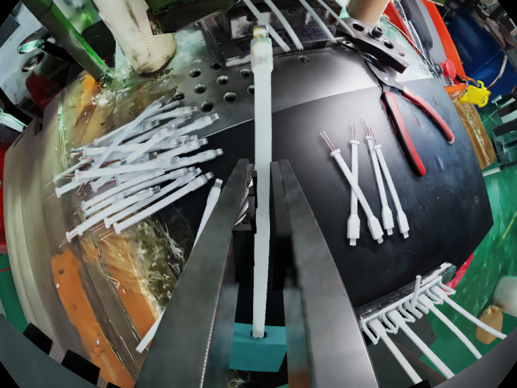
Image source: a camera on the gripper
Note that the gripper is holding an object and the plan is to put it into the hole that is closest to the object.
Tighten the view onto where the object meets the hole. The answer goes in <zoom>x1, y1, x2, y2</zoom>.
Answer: <zoom>210, 280, 310, 380</zoom>
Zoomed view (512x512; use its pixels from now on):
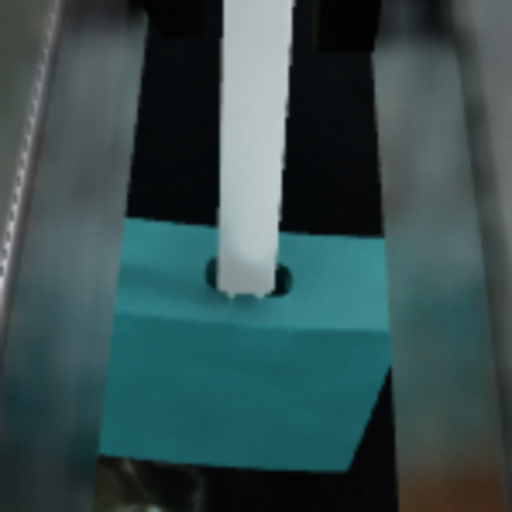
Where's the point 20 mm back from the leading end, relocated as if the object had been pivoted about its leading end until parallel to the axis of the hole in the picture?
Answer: (267, 192)
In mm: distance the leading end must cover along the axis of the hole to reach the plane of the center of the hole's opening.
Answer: 1 mm
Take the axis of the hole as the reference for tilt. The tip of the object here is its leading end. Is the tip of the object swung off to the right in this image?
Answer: Yes.
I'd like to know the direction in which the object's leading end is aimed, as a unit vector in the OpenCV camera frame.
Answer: [0.00, 0.97, 0.23]
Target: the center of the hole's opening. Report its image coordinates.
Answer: (248, 276)
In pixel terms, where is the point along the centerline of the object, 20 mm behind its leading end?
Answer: (245, 189)
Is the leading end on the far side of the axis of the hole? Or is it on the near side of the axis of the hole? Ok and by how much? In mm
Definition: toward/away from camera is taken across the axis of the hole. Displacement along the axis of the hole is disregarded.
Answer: 4 mm to the near side
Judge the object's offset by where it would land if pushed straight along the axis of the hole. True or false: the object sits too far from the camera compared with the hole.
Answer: False
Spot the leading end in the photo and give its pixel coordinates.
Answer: (245, 296)
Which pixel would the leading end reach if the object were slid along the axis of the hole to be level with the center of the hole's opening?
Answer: (244, 299)
